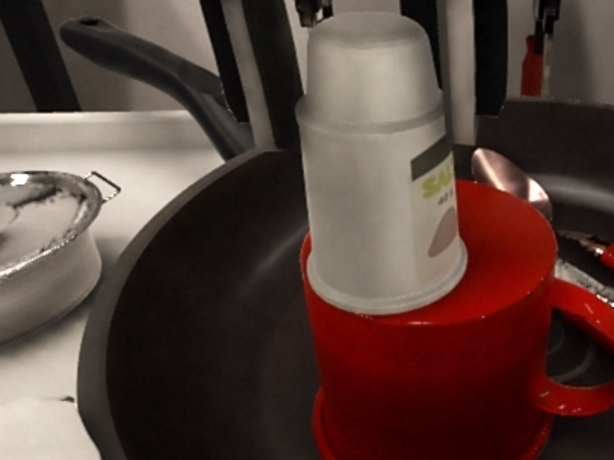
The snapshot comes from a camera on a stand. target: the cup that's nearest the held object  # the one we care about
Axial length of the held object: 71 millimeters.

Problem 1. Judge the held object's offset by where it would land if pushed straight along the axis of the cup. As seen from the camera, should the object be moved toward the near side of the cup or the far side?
far
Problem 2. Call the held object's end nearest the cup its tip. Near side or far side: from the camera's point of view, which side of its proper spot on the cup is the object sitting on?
Near side
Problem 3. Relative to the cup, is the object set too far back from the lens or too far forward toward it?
Too far forward toward the lens, 11.9 mm.
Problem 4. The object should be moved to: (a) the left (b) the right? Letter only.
b
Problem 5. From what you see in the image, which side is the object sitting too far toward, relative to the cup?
The left
